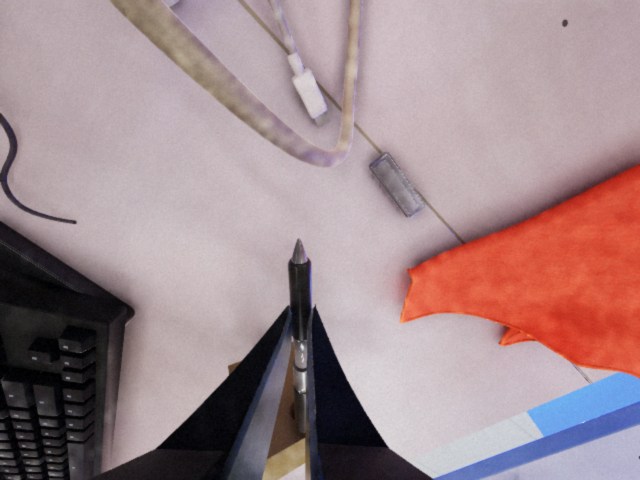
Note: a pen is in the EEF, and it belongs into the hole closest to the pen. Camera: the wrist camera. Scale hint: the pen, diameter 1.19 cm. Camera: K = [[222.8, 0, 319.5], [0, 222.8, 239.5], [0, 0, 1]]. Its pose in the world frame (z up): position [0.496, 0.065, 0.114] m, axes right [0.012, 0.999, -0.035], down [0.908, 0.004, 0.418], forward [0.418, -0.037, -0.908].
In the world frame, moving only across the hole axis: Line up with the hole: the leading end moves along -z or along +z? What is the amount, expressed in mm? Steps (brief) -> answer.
Move right ≈ -2.9 mm, along [0.03, 0.99, -0.13]
Move farther from the camera ≈ 8.1 mm, along [0.00, -0.13, -0.99]
z: -2.9 × -0.13 + 8.1 × -0.99 = -7.6 mm
=> 7.6 mm -z
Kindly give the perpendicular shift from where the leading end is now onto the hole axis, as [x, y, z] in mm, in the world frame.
[-0.1, -3.9, -7.7]
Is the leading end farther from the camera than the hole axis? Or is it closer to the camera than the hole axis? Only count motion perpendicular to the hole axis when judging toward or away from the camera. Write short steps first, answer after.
Leading end at (304, 423), hole at (300, 409)
Gap along the axis ≈ 0.6 mm
Pushed straight in, it lands at (304, 423)
Its miss has a component of 14.0 px closer to the camera
Scale that way ≈ 1.72 px/mm
Offset = 14.0 / 1.72 = 8.1 mm
=> closer
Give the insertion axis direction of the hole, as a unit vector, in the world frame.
[1.00, -0.03, 0.00]
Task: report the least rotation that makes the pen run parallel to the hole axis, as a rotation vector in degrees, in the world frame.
[0, 0, -1]
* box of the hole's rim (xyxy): [290, 400, 309, 420]
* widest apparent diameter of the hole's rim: 21 px
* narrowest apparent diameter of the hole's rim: 18 px
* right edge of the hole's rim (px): (309, 409)
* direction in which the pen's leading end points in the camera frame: [-0.01, 0.91, 0.42]
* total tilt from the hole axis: 1°
